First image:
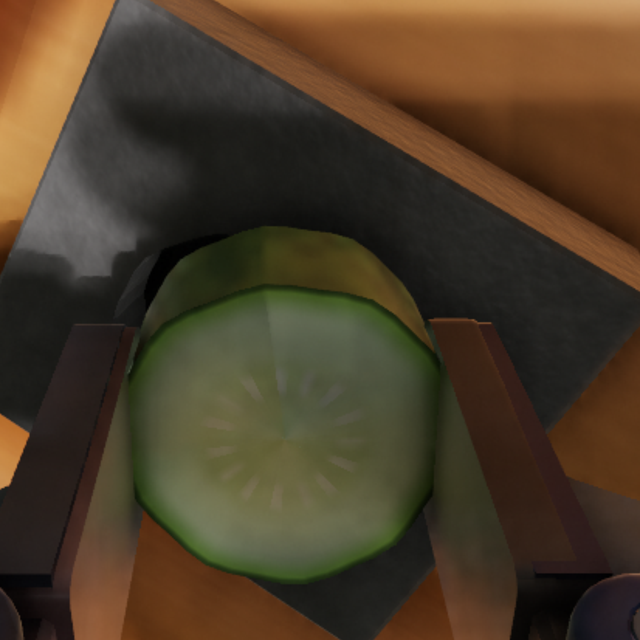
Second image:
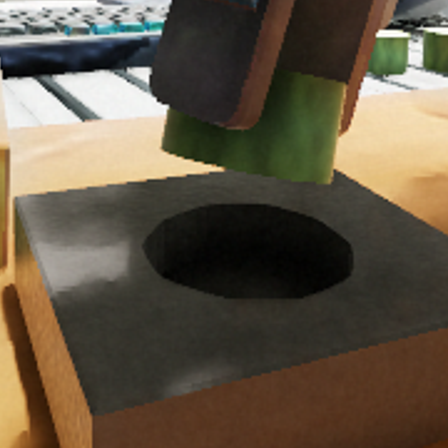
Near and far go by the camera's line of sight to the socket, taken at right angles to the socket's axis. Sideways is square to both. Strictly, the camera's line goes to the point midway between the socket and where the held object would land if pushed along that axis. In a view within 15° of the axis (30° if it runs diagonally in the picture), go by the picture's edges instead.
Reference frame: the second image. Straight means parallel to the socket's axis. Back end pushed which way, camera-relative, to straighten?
Toward the camera.
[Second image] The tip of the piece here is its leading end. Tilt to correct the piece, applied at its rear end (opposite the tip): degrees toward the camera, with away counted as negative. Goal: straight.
14°
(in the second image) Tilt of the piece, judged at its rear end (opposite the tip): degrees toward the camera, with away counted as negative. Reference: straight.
-14°
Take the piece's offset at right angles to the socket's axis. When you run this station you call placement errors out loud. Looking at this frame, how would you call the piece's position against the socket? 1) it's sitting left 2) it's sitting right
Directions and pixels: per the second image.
1
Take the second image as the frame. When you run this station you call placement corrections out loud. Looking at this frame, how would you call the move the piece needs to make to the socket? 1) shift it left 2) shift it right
2
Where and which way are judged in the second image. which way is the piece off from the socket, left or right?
left
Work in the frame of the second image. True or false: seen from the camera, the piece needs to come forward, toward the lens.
True
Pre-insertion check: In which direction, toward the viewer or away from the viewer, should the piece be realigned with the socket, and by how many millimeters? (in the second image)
Toward the viewer, 12.5 mm
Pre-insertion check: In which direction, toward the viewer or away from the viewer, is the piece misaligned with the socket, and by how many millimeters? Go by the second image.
Away from the viewer, 12.5 mm
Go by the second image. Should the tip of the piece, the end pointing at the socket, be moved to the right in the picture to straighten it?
Yes
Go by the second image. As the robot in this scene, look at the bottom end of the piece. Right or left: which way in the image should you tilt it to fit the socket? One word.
right
